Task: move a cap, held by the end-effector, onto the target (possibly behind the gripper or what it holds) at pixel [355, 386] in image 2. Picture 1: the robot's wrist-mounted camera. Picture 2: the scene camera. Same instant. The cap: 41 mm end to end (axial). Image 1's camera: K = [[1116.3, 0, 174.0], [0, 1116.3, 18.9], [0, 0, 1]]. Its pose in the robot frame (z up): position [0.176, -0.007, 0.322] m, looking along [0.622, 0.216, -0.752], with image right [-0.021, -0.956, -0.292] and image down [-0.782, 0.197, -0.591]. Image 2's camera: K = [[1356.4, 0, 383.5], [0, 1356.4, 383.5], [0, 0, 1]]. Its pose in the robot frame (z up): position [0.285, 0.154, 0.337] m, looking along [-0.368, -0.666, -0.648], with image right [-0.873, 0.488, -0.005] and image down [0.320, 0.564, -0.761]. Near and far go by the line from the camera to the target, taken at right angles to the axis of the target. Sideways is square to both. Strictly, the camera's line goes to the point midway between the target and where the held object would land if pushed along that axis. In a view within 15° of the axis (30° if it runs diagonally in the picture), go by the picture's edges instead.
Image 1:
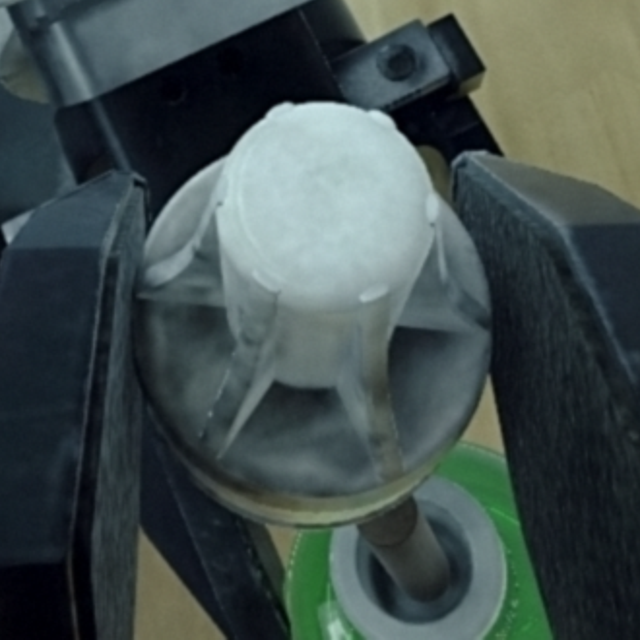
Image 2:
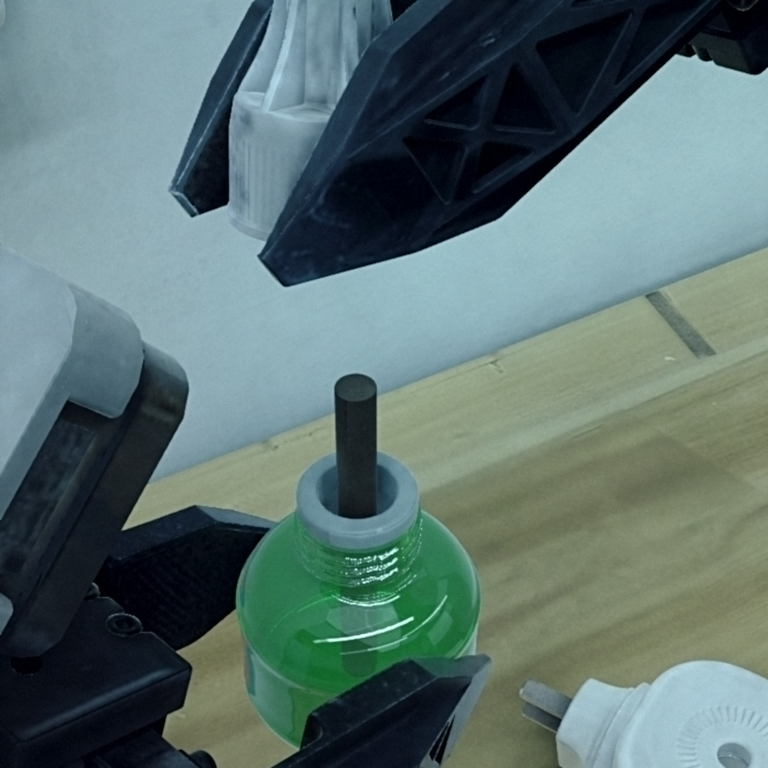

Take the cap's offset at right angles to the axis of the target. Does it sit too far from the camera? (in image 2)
No.
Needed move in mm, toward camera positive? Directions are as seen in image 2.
-3.3 mm
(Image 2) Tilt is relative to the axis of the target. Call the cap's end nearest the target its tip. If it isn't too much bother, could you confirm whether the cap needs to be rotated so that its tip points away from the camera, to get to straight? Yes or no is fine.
Yes
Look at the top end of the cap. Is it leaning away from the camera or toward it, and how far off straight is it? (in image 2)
Away from the camera, 16 degrees
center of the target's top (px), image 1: (384, 511)
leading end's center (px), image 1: (302, 352)
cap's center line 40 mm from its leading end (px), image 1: (325, 200)
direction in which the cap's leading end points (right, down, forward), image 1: [0.07, 0.47, 0.88]
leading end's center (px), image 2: (326, 218)
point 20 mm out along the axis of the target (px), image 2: (352, 285)
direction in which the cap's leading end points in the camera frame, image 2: [-0.04, 0.91, 0.41]
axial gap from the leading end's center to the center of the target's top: 34.3 mm
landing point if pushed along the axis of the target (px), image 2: (333, 400)
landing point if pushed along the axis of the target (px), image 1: (366, 467)
